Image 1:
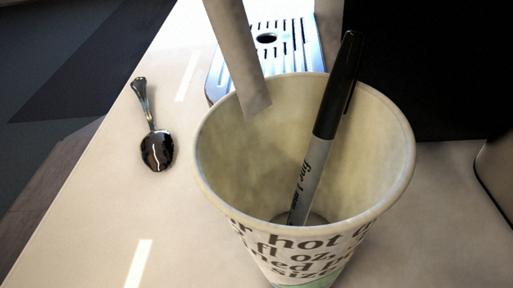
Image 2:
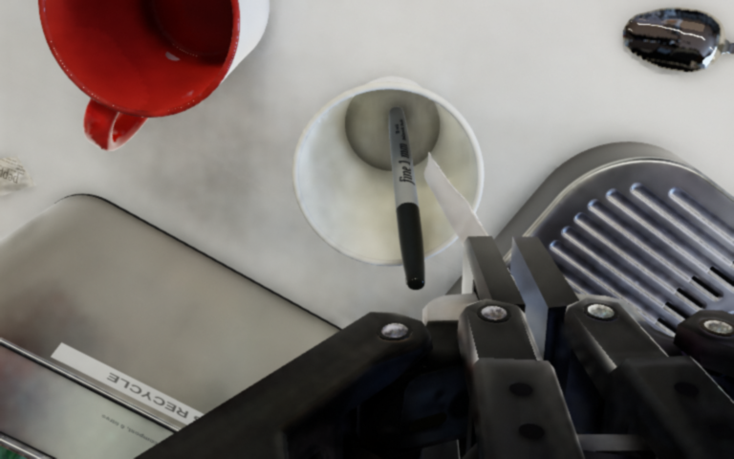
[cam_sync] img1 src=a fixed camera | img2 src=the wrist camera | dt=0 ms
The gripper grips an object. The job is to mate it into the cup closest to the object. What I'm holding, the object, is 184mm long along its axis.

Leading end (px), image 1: (259, 112)
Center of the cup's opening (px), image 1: (296, 131)
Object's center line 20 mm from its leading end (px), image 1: (247, 74)
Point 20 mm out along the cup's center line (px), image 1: (295, 91)
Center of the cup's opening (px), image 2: (387, 179)
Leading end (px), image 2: (429, 168)
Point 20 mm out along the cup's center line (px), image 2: (385, 192)
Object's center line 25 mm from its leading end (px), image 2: (435, 178)
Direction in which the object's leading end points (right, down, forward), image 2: [-0.01, -0.26, 0.97]
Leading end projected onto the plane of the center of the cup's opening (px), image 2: (429, 167)
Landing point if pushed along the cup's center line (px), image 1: (259, 114)

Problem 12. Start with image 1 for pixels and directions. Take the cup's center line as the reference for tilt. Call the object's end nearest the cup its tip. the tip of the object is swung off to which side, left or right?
right

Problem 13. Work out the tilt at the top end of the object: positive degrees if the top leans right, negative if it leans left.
-7°

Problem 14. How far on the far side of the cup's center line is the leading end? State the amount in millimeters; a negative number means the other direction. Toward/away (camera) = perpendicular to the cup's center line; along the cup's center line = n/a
13.4

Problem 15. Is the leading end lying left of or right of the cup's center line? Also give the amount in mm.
14.9 mm left

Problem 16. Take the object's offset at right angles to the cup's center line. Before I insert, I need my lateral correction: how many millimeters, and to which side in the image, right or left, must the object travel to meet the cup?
14.9 mm, right

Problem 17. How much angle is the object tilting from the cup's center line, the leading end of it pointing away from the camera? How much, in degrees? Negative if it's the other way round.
0

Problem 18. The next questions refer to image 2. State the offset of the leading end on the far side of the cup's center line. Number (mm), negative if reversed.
-5.4
